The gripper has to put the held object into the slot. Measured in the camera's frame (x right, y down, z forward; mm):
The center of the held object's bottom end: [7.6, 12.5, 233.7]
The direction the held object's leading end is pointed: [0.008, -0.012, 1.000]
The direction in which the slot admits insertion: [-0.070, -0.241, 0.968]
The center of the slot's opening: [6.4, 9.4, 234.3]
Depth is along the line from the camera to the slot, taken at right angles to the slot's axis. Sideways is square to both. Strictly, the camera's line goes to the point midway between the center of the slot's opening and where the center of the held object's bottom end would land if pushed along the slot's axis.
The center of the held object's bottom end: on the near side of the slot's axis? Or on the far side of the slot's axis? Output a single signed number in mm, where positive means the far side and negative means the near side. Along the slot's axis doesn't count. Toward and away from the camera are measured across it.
3.0
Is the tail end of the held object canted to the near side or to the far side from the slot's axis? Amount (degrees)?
Near side, 14°
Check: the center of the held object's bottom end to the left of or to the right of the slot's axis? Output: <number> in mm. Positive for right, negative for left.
0.1
